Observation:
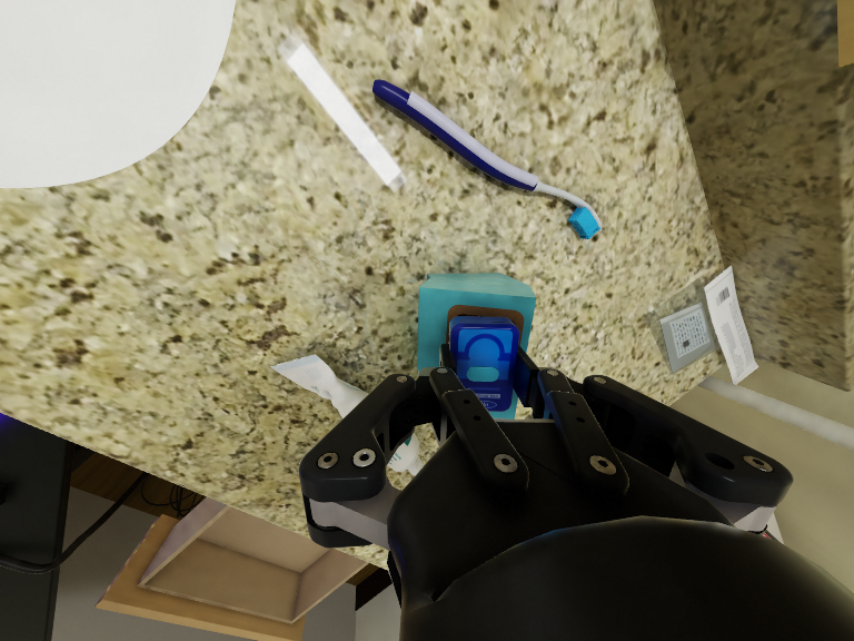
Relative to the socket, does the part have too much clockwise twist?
No.
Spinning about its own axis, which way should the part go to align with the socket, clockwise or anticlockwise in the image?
It should go clockwise.
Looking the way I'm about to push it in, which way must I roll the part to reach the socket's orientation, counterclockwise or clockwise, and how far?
Clockwise, 2°.
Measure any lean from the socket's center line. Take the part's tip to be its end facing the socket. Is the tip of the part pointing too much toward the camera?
No
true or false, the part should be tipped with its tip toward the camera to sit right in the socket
true
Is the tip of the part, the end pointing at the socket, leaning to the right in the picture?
No
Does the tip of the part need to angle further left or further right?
Further right
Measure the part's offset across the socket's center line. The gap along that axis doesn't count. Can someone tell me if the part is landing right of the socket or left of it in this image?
It's landing left of it.
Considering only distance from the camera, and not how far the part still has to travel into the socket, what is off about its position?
It is too close to the camera
